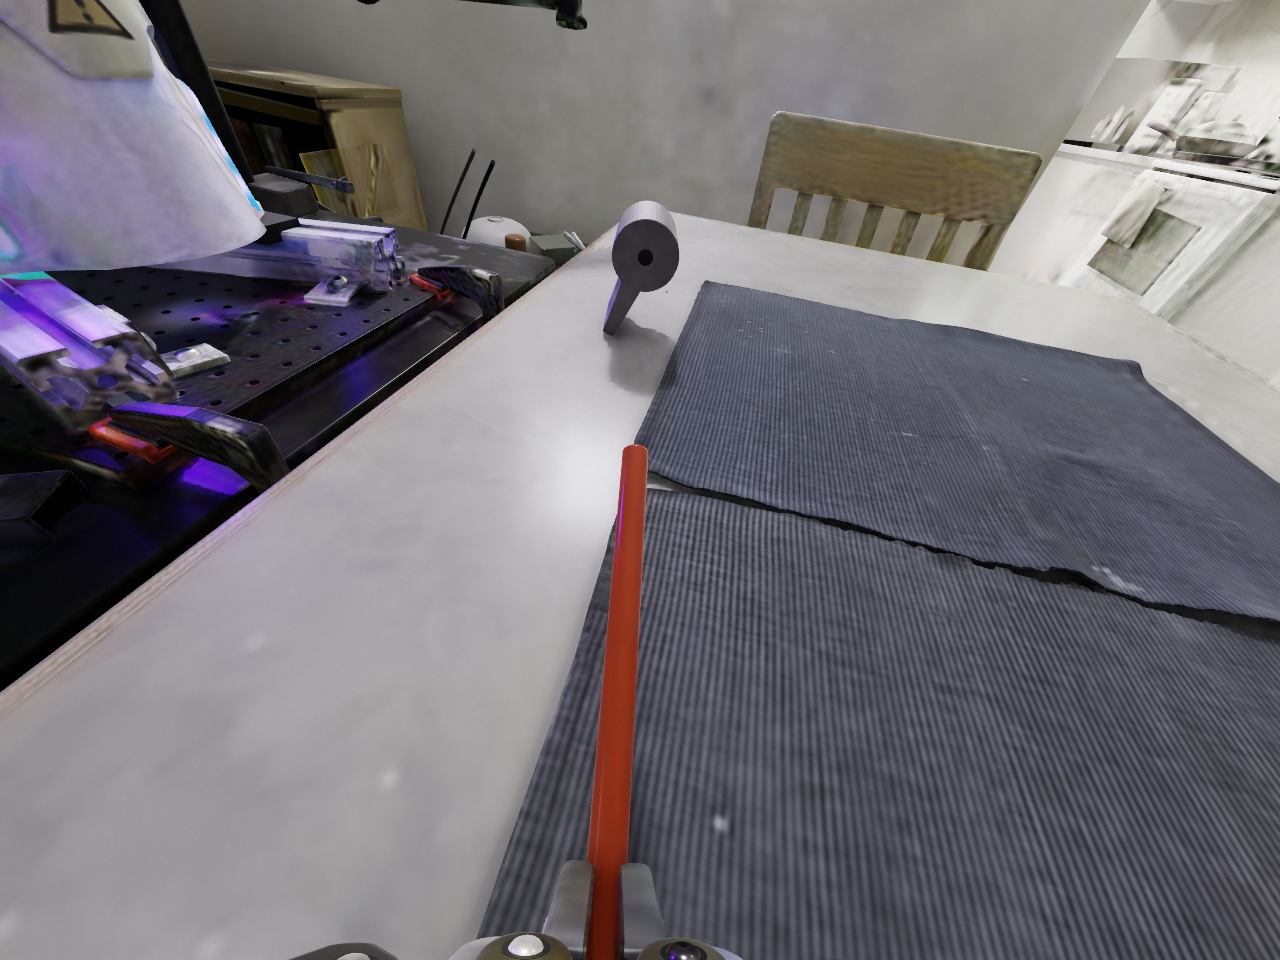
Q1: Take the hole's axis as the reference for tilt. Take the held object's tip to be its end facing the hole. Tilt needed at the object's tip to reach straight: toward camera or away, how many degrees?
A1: Away, 17°

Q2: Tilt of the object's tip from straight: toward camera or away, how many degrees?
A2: Toward, 17°

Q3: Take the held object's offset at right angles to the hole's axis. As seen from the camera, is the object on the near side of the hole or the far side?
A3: near

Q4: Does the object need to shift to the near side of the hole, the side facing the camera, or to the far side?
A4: far
